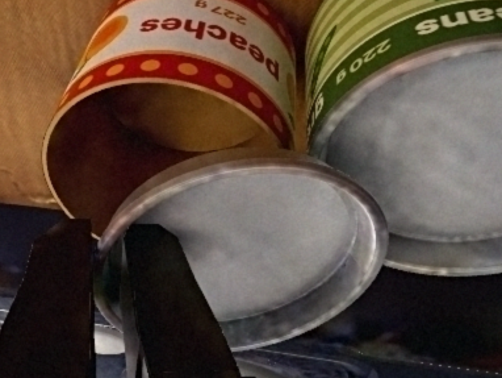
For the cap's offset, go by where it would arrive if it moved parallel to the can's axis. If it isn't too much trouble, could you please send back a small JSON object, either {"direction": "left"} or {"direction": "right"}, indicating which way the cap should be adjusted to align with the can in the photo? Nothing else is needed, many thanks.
{"direction": "left"}
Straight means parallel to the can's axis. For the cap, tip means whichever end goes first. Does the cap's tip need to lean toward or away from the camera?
It needs to lean toward the camera.
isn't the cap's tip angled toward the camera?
no
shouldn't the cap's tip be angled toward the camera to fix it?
yes
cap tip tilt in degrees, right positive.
-16.0
